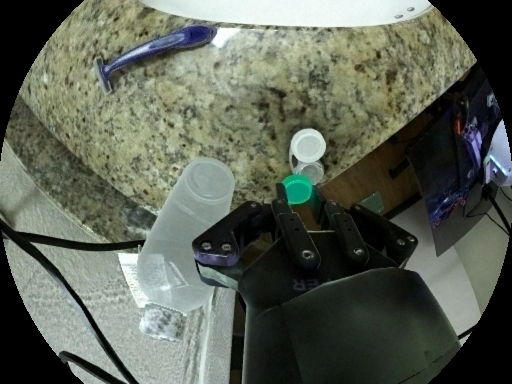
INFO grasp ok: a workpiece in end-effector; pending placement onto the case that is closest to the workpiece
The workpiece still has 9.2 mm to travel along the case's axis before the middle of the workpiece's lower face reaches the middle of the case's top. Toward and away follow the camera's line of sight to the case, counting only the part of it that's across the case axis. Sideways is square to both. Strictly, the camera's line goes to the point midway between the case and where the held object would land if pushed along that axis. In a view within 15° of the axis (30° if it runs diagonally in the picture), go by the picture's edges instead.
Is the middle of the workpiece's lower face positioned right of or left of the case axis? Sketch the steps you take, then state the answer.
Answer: Leading end at (296, 187), case at (310, 175)
Gap along the axis ≈ 9.2 mm
Pushed straight on, it lands at (294, 181)
Its miss has a component of 16.9 px left
Scale that way ≈ 0.99 px/mm
Offset = 16.9 / 0.99 = 17.1 mm
So: Left
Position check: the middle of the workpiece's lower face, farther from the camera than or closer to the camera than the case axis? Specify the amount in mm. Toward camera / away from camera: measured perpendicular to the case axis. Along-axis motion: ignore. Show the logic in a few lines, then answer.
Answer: Leading end at (296, 187), case at (310, 175)
Gap along the axis ≈ 9.2 mm
Pushed straight on, it lands at (294, 181)
Its miss has a component of 1.0 px farther from the camera
Scale that way ≈ 0.79 px/mm
Offset = 1.0 / 0.79 = 1.3 mm
So: 1.3 mm farther
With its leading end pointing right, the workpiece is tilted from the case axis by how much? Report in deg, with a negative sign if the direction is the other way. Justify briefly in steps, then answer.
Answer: Leading end at (296, 187)
10 mm back along its center line: (297, 194)
If it were straight, that would be at (297, 194)
The difference has a component of 0.2 px left
At about 1.07 px/mm, that's 0.2 / 1.07 = 0.2 mm
Its tail end leans asin(0.2 / 10) = 1° that way, so its leading end points right
So: +1
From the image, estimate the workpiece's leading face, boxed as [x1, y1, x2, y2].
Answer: [280, 174, 311, 198]
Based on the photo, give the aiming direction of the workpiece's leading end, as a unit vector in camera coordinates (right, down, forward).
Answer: [0.04, -0.66, 0.75]
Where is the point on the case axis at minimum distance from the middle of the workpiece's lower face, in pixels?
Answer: (312, 181)
